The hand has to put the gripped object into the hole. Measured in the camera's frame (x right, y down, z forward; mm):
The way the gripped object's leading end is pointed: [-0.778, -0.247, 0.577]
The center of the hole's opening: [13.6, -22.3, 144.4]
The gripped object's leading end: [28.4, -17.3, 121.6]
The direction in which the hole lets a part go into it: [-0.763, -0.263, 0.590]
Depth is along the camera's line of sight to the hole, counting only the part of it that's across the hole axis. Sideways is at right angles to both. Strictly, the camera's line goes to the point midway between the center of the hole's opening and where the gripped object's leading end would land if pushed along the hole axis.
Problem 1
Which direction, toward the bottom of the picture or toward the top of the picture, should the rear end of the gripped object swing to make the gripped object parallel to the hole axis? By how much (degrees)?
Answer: down, 0.9 degrees

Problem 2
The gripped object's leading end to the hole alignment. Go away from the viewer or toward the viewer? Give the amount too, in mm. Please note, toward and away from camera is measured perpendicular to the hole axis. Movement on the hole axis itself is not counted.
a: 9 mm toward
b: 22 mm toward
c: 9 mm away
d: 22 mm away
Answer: c

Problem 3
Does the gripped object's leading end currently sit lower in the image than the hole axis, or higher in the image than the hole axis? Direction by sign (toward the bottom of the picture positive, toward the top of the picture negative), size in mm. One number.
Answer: -2

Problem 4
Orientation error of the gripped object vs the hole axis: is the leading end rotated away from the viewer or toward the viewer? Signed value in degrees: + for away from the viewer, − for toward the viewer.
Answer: -1.1
